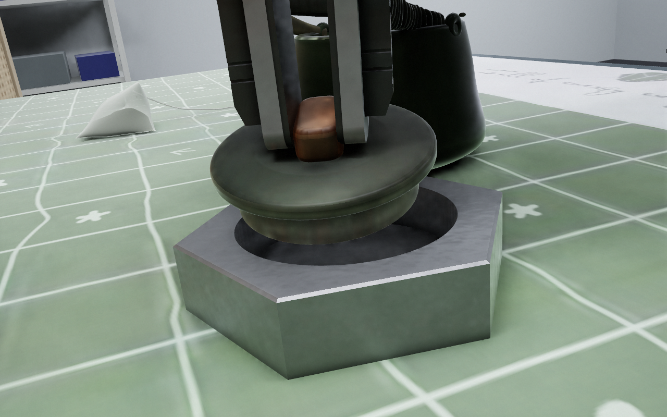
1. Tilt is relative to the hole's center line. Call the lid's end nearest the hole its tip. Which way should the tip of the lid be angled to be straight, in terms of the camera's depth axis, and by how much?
Toward the camera, 13°
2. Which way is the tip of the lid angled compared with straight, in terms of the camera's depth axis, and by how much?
Away from the camera, 13°
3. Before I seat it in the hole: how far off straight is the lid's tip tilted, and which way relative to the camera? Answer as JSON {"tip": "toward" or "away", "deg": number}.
{"tip": "away", "deg": 13}
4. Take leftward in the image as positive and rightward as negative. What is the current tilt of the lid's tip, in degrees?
-2°
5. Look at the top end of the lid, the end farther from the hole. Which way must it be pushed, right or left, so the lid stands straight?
Right
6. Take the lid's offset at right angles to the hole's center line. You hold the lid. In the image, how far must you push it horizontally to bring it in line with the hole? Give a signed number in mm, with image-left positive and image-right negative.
-3.8 mm
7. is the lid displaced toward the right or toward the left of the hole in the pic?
toward the left
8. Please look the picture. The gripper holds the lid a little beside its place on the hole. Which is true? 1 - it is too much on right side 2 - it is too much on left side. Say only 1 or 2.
2
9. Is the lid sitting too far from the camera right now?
Yes
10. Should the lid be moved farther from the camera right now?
No
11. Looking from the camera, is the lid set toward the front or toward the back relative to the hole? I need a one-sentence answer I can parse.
It is set toward the back.
